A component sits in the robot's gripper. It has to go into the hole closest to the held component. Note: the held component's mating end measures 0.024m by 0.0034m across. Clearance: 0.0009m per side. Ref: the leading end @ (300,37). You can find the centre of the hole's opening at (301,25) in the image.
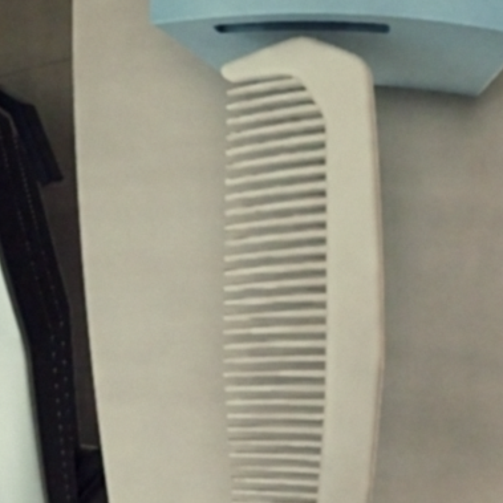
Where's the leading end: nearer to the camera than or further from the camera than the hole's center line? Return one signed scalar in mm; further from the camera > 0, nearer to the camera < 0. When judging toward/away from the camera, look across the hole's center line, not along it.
-0.4

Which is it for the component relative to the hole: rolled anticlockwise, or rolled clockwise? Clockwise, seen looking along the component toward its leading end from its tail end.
anticlockwise
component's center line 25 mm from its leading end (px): (298,186)
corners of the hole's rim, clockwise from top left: (210,25), (390,24), (389,33), (219,33)
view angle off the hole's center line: 72.3°
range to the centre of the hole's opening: 10.2 cm
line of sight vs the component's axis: 73.8°
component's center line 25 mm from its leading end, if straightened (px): (298,186)
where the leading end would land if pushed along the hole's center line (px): (300,25)
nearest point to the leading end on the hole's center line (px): (301,38)
